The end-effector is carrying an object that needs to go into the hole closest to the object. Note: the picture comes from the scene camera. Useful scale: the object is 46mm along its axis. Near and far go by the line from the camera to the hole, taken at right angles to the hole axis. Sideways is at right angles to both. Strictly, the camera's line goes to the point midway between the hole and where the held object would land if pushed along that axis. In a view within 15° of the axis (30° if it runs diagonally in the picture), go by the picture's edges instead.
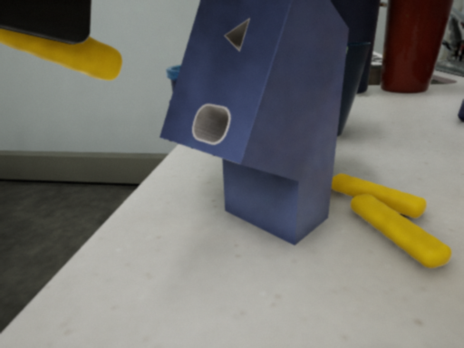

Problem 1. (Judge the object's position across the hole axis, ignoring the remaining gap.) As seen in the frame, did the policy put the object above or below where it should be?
Above
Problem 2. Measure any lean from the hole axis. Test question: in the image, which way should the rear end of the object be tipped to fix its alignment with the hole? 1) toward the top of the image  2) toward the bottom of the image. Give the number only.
1
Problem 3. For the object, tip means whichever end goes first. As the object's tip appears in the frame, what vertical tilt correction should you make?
Tip tilted down
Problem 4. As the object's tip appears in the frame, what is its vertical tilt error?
Tip tilted up
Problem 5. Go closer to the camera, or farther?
Closer.
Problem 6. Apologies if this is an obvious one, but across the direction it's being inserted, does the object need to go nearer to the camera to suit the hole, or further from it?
nearer
